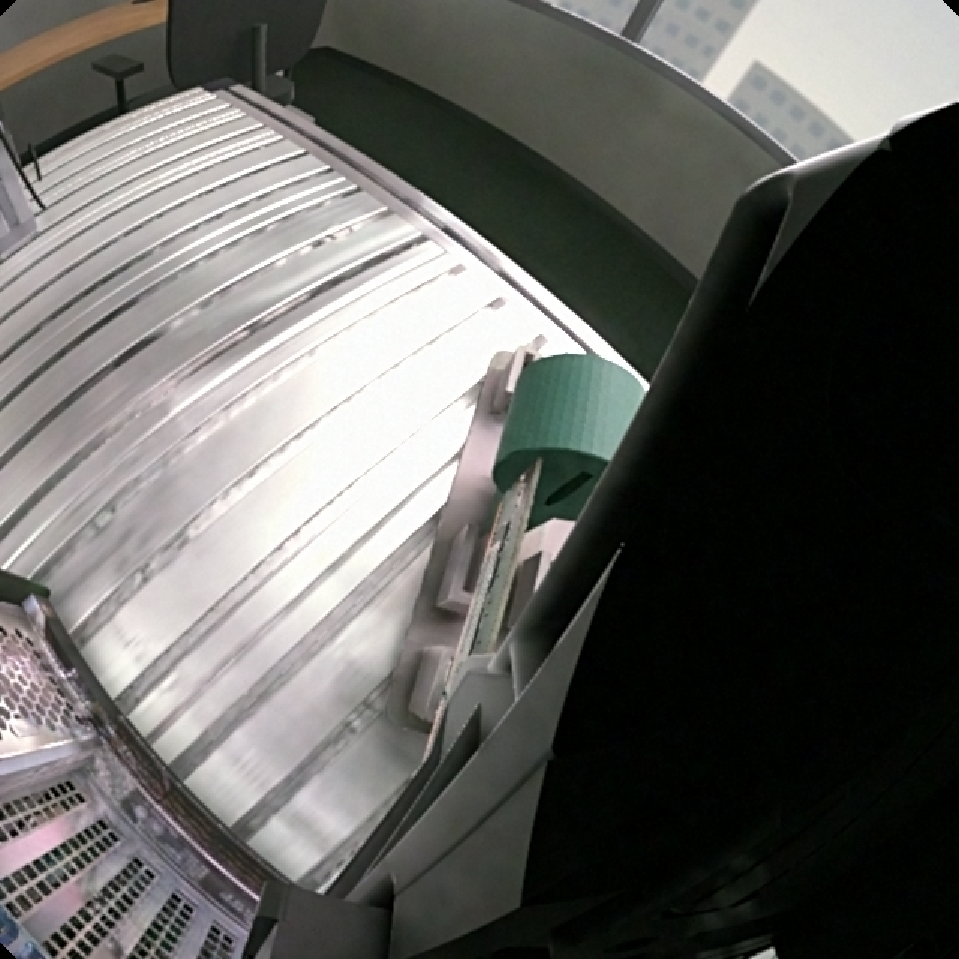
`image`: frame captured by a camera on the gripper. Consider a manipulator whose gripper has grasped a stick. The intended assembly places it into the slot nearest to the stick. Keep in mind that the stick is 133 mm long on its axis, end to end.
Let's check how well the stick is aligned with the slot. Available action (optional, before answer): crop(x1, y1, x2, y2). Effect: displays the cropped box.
crop(340, 380, 640, 680)
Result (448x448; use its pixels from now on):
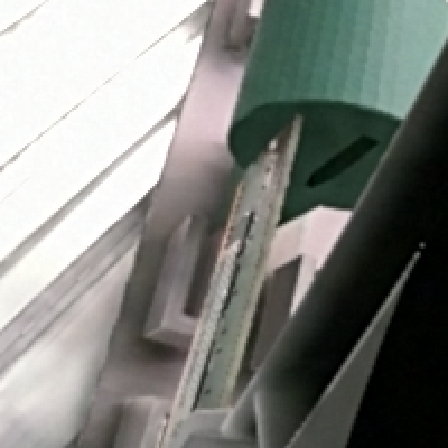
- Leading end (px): [270, 147]
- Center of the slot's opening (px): [337, 164]
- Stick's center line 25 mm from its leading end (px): [243, 245]
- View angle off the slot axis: 63°
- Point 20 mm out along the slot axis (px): [322, 244]
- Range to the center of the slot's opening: 16.1 cm
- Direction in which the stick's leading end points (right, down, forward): [0.27, -0.81, 0.52]
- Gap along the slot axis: 2.4 mm
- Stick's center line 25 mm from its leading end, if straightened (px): [245, 250]
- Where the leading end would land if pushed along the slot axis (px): [272, 138]
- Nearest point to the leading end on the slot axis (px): [335, 173]

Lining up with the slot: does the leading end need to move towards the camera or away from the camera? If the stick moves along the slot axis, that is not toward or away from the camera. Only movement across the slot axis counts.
Away

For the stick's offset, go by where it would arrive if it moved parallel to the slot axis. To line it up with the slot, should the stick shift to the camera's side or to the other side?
the other side

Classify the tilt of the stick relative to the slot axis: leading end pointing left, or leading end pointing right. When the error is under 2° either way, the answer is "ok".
ok

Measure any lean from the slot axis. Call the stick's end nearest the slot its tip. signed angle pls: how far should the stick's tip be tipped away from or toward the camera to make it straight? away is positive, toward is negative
-6°

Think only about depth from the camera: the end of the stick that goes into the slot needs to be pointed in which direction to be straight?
Toward the camera
